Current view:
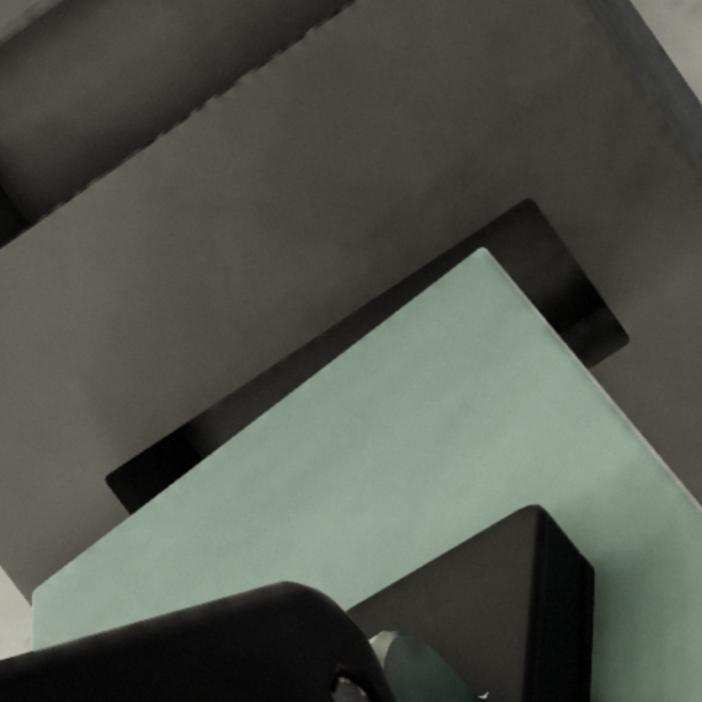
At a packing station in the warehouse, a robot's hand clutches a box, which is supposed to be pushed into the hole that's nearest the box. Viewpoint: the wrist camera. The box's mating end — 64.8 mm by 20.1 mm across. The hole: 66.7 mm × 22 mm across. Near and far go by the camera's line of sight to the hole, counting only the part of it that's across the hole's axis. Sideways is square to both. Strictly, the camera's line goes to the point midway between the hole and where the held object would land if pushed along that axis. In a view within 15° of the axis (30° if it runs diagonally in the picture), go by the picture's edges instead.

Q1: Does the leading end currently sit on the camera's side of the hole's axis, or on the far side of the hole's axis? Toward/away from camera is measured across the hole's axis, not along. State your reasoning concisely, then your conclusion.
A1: Leading end at [310, 479], hole at [362, 411]
Gap along the axis ≈ 19.4 mm
Pushed straight in, it lands at [343, 422]
Its miss has a component of 19.3 px away from the camera
Scale that way ≈ 7.51 px/mm
Offset = 19.3 / 7.51 = 2.6 mm
Answer: far side

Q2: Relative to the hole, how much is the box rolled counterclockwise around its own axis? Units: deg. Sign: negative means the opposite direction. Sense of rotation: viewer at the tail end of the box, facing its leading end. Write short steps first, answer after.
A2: Across its leading end, its midline runs from [85, 653] to [531, 308]
Matched to the hole, that would run from [83, 650] to [533, 310]
So it's rolled about 1° counterclockwise
Answer: +1

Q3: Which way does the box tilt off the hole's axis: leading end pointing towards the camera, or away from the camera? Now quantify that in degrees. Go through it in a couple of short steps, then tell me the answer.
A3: Leading end at [310, 479]
30 mm back along its center line: [342, 573]
If it were straight, that would be at [249, 585]
The difference has a component of 48.8 px towards the camera
At about 8.93 px/mm, that's 48.8 / 8.93 = 5.5 mm
Its tail end leans asin(5.5 / 30) = 11° that way, so its leading end points away from the camera
Answer: away, 11°
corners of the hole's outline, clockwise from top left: [102, 477], [530, 195], [632, 341], [204, 614]
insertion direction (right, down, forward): [0.09, -0.21, 0.97]
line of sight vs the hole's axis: 22°
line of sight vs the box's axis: 20°
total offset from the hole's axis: 2.9 mm
